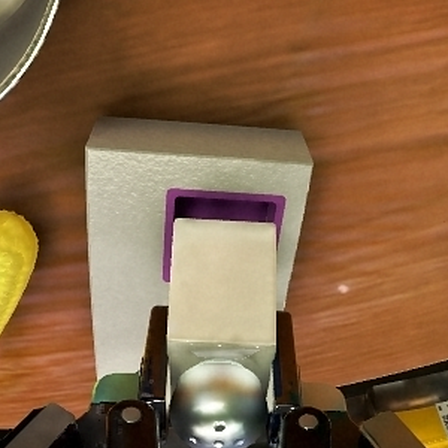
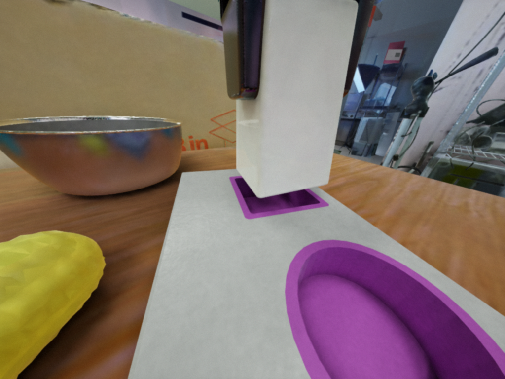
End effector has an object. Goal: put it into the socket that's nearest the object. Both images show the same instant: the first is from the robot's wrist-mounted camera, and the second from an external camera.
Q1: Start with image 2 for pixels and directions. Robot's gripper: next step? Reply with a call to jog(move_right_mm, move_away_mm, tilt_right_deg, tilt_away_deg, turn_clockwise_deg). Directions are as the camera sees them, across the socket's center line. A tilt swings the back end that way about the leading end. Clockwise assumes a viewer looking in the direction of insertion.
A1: jog(-1.3, 1.8, 4, 1, 3)

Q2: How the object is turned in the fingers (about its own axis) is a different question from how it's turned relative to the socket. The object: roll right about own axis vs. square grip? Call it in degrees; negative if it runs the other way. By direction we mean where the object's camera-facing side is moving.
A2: -0.3
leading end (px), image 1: (222, 260)
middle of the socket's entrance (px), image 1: (221, 241)
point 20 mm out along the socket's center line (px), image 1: (223, 275)
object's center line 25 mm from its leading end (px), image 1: (221, 306)
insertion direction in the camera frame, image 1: [-0.07, -0.45, 0.89]
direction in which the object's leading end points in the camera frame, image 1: [-0.01, -0.43, 0.90]
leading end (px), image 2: (276, 176)
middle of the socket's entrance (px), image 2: (272, 189)
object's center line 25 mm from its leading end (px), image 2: (280, 123)
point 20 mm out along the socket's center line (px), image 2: (277, 153)
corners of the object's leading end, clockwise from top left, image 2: (235, 169), (287, 162), (329, 184), (258, 200)
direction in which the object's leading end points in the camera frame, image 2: [0.01, 0.87, 0.49]
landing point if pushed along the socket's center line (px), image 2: (274, 191)
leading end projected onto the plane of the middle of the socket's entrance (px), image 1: (221, 246)

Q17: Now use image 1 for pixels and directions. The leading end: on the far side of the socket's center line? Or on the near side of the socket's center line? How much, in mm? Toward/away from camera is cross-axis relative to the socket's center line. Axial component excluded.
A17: 2 mm to the far side

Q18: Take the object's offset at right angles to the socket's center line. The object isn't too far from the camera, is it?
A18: Yes, it is.

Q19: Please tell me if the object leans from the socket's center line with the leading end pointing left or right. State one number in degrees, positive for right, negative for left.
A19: 3.2
